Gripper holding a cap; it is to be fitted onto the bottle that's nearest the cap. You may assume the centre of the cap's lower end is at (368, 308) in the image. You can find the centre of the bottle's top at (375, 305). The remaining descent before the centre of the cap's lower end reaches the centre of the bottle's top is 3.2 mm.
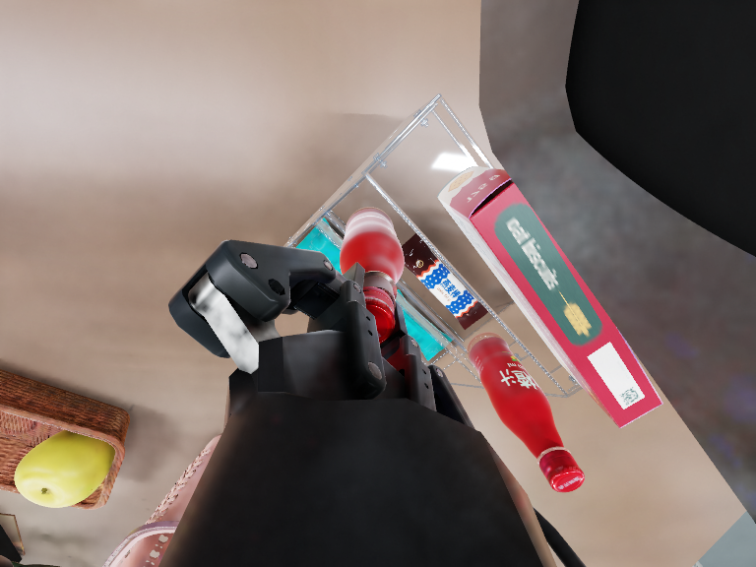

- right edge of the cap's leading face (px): (393, 307)
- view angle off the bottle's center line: 28°
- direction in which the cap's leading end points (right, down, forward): [-0.01, -0.39, 0.92]
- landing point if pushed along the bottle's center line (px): (368, 305)

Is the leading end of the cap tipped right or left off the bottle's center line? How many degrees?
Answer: right, 2°
